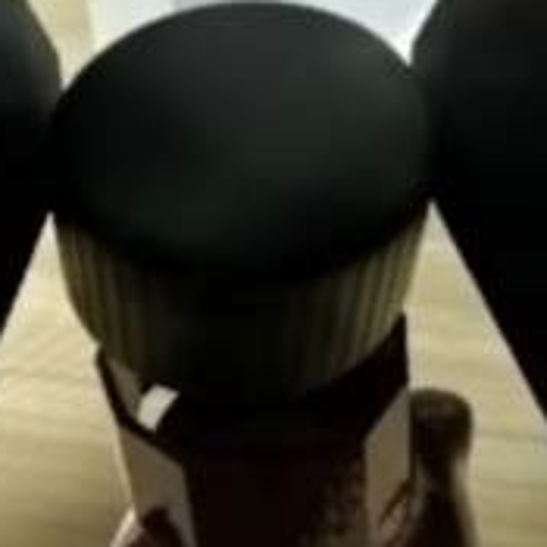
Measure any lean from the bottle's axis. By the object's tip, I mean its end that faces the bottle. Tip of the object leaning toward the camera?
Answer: No
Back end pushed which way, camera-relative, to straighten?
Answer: Away from the camera.
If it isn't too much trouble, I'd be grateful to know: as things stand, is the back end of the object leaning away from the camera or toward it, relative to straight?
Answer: Toward
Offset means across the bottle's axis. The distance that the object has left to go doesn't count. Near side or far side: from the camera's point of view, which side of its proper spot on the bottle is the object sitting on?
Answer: Far side
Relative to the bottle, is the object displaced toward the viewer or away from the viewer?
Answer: Away from the viewer
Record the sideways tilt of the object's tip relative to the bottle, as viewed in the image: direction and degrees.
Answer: Left, 3°
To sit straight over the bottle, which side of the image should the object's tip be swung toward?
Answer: Right
